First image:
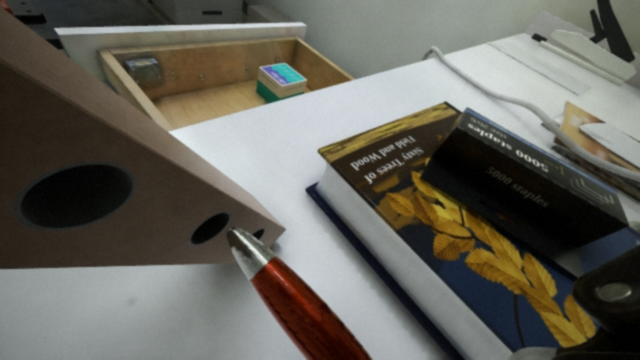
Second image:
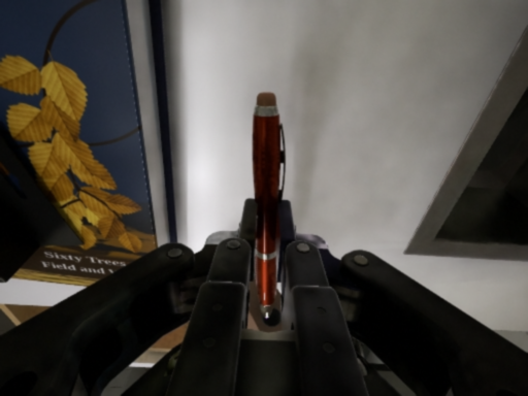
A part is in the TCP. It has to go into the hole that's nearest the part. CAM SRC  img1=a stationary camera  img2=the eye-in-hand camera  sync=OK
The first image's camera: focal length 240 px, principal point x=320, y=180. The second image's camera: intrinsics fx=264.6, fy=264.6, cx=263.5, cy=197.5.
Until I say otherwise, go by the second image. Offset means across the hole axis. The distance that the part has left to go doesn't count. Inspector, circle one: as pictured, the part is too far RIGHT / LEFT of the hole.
Left
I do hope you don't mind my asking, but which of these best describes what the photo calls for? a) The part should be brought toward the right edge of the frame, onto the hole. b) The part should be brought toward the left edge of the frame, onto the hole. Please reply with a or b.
a
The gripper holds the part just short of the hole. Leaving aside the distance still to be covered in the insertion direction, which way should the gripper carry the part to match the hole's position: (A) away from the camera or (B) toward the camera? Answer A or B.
A
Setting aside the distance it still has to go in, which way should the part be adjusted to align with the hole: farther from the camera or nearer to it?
Farther
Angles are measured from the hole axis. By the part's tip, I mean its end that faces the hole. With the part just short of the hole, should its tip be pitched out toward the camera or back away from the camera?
Back away from the camera
